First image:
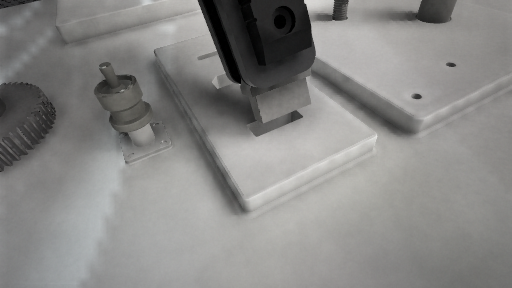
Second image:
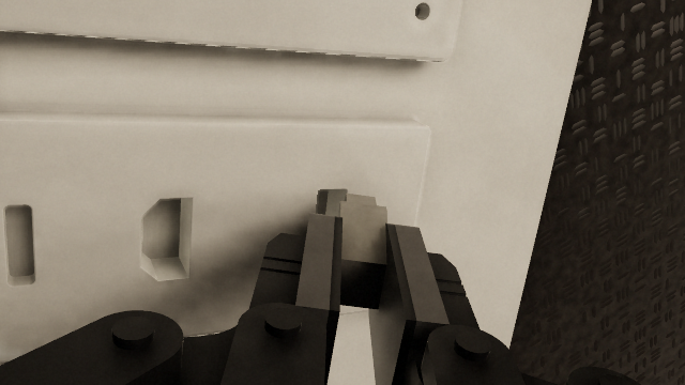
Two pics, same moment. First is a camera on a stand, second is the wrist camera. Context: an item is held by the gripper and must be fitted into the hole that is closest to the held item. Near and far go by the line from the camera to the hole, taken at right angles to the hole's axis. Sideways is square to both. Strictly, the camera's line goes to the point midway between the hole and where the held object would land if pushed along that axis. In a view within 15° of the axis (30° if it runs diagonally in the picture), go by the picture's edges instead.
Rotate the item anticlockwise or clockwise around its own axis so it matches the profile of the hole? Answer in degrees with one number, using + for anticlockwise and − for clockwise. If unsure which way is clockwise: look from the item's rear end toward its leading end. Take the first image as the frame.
1

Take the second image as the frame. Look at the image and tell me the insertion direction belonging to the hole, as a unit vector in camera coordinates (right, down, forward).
[-0.43, -0.34, 0.84]

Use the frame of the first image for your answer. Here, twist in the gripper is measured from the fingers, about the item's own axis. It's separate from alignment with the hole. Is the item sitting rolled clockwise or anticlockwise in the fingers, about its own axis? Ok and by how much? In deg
0°

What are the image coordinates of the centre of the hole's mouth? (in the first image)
[275, 120]

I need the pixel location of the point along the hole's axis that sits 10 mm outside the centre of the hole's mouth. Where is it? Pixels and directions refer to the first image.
[273, 97]

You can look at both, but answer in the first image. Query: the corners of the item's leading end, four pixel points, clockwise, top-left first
[255, 119], [301, 101], [311, 103], [263, 123]

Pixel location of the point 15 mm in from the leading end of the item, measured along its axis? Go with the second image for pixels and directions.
[356, 260]

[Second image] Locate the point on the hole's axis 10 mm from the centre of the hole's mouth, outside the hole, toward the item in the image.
[346, 245]

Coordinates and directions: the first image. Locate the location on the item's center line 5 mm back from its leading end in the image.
[279, 97]

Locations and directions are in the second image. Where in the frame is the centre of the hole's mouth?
[328, 228]

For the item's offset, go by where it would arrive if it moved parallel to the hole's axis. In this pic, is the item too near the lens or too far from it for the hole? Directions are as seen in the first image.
Too near

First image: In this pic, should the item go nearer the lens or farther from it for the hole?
Farther

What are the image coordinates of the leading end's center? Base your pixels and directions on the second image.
[354, 232]

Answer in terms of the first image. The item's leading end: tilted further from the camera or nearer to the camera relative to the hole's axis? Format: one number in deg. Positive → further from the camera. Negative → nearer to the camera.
-21

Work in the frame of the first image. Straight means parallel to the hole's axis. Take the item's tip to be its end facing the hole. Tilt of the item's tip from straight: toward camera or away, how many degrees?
Toward, 21°

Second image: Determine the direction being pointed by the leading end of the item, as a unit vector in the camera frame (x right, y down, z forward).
[-0.02, -0.33, 0.94]

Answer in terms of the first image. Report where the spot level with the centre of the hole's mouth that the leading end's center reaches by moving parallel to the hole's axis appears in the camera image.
[283, 125]

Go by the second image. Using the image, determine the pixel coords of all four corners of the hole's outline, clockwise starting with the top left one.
[318, 190], [347, 188], [338, 264], [309, 267]

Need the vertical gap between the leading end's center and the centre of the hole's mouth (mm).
5.9 mm

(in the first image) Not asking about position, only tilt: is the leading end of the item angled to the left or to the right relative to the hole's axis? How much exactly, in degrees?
Right, 12°

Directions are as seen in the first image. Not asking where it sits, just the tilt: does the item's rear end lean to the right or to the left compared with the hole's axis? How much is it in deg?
Left, 12°

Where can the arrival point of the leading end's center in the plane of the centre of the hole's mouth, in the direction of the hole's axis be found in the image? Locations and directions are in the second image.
[343, 222]

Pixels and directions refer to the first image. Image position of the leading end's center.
[283, 111]
